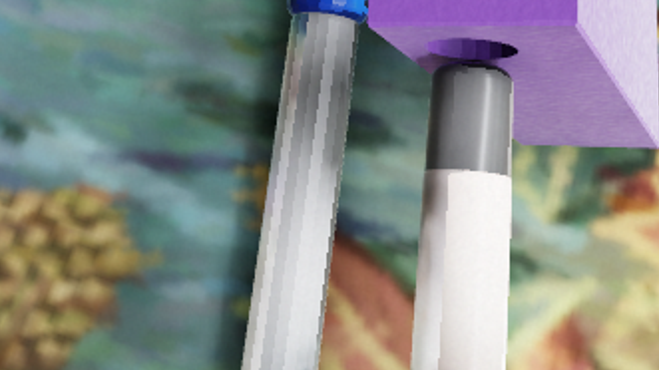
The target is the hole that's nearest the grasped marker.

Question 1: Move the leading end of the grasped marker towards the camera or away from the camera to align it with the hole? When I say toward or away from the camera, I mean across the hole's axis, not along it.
towards

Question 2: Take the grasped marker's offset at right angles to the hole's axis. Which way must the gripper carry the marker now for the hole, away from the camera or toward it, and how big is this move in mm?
Toward the camera, 5.9 mm.
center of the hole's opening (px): (471, 49)
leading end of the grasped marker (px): (472, 66)
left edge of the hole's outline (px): (423, 46)
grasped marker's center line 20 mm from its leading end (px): (465, 212)
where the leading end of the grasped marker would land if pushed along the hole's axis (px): (472, 58)
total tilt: 1°
